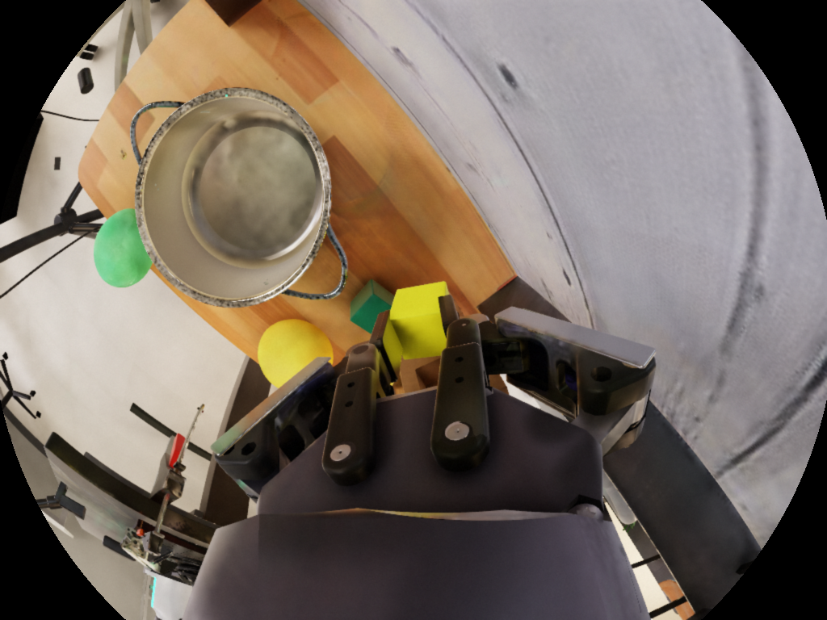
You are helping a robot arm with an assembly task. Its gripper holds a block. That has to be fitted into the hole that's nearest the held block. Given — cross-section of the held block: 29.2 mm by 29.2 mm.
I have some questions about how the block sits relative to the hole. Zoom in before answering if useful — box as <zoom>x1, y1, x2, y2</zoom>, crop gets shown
<zoom>340, 220, 540, 420</zoom>
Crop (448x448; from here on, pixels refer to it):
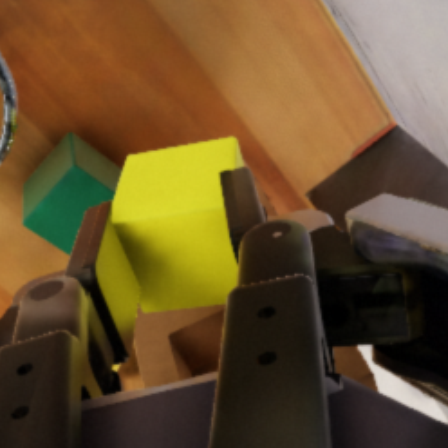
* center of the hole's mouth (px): (239, 351)
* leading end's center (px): (203, 268)
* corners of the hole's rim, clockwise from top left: (167, 334), (279, 282), (324, 368), (192, 427)
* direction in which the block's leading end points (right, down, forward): [0.27, 0.79, 0.55]
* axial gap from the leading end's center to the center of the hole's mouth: 19 mm
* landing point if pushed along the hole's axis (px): (227, 315)
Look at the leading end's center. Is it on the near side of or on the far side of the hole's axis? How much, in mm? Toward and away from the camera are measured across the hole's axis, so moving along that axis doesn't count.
far side, 14 mm
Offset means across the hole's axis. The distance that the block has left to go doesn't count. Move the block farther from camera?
No
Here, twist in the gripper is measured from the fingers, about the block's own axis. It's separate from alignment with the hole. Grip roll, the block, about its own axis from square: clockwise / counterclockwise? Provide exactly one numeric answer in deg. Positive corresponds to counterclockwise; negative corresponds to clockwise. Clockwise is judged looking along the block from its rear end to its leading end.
-10
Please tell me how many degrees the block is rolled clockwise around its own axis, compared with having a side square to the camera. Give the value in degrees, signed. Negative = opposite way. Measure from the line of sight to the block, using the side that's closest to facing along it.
16
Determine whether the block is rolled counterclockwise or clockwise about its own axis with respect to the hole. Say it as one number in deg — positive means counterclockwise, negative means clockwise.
-18
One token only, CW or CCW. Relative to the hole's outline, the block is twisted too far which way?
CW
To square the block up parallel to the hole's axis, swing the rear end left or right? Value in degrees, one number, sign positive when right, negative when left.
-7
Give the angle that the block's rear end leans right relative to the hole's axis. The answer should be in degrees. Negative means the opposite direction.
7
